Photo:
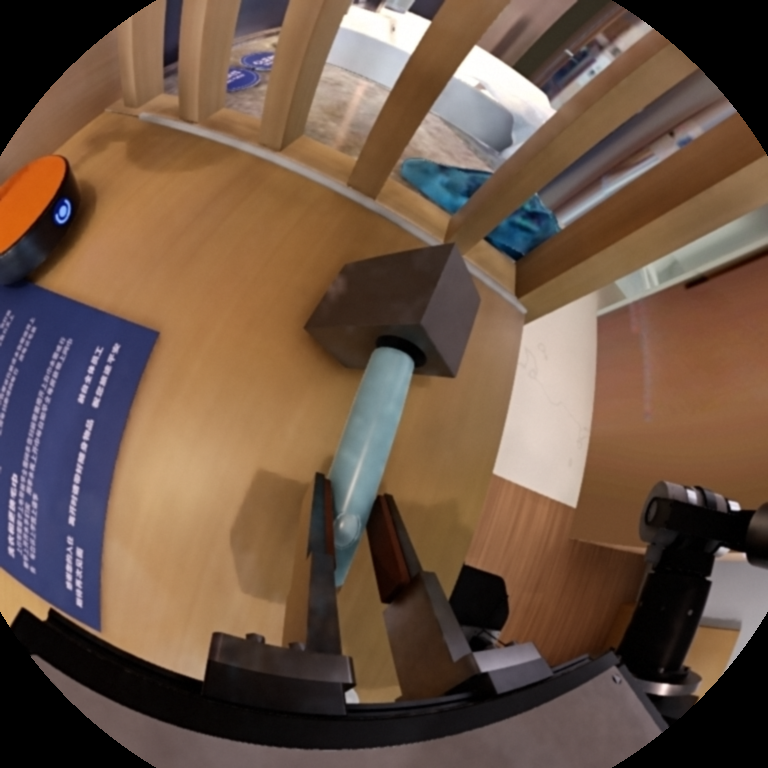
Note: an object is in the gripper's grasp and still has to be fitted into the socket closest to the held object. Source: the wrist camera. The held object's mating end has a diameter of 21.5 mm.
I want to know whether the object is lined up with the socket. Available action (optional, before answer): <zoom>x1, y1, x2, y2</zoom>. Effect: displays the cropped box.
<zoom>240, 230, 530, 520</zoom>
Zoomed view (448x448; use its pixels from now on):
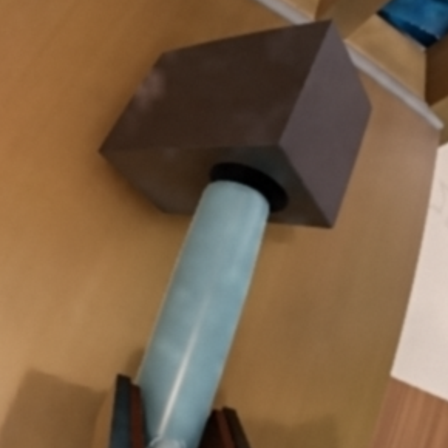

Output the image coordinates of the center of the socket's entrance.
(248, 188)

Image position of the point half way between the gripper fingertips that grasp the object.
(167, 416)

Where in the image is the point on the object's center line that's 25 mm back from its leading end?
(213, 272)

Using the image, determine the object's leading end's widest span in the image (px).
63 px

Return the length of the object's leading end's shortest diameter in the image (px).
21 px

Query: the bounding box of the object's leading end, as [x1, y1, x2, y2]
[209, 177, 269, 205]

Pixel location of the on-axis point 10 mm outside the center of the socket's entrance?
(236, 215)

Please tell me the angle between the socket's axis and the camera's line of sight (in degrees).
62.9 degrees

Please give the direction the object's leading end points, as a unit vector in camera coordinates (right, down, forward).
[0.30, -0.92, 0.24]

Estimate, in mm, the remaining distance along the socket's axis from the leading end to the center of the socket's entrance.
5.0 mm

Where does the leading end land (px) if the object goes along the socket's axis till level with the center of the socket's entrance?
(245, 178)

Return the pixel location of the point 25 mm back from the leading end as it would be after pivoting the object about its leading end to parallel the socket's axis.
(205, 266)

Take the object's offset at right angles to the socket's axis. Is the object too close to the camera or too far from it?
Too close

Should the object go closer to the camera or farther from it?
Farther

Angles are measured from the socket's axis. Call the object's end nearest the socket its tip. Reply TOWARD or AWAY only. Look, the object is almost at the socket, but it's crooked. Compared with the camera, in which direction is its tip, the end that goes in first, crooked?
TOWARD

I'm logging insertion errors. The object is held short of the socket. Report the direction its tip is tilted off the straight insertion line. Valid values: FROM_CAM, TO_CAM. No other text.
TO_CAM

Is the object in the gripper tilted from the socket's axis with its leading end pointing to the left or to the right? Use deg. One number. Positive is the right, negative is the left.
-6.2
